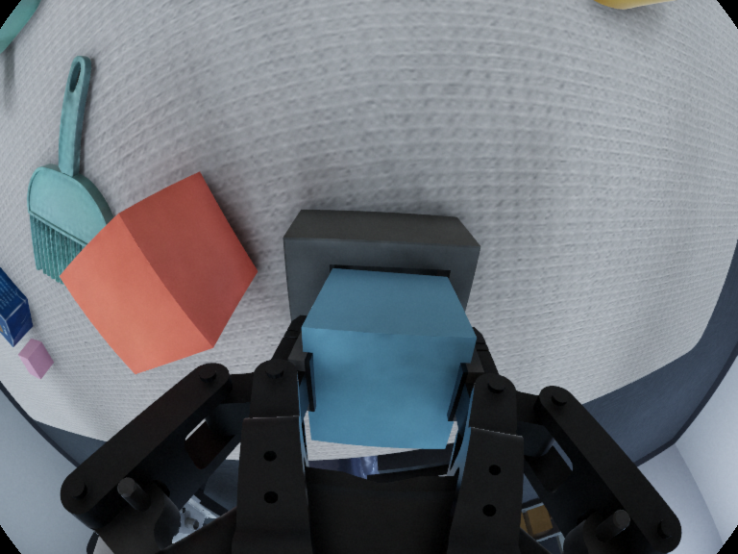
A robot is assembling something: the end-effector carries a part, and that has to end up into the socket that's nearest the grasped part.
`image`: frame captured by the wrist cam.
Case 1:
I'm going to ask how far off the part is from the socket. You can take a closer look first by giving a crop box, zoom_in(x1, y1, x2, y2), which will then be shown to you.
zoom_in(290, 200, 580, 490)
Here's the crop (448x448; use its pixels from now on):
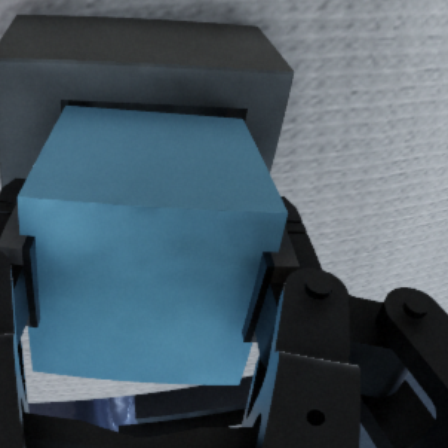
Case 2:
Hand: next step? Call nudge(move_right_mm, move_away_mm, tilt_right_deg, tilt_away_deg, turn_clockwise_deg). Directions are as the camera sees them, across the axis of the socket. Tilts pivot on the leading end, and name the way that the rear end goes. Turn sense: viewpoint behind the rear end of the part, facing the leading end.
nudge(0.3, 0.8, 3, 10, 0)
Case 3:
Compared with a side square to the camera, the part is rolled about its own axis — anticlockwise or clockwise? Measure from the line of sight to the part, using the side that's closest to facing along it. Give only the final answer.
clockwise
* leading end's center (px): (148, 191)
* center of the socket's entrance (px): (148, 181)
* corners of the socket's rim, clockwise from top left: (60, 99), (248, 107), (218, 244), (64, 241)
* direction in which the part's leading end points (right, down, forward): [0.07, -0.34, 0.94]
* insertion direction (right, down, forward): [-0.01, -0.49, 0.87]
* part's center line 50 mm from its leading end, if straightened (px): (159, 332)
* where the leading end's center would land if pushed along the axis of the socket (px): (147, 179)
